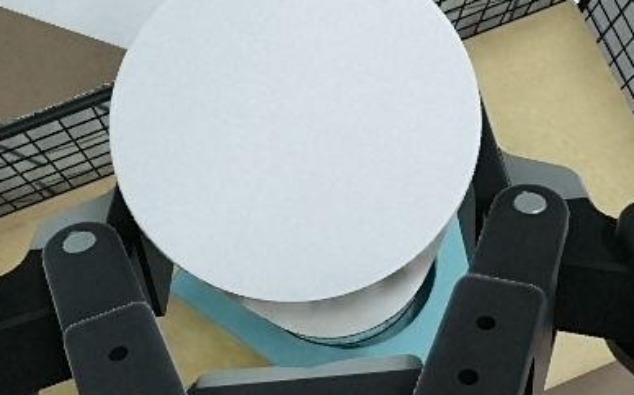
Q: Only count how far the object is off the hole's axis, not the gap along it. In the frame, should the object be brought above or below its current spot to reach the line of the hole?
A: Above

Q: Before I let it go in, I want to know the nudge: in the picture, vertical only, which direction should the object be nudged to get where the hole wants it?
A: Up

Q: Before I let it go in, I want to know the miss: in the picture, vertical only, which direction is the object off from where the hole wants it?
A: Down

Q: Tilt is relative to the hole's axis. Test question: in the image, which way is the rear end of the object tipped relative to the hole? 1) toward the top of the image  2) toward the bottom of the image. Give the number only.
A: 2

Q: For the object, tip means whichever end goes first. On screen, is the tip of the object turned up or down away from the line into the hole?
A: up

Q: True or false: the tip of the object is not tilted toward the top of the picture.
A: False

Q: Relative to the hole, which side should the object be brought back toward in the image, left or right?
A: Right

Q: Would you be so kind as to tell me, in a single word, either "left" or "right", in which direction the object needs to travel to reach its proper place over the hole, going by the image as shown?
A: right
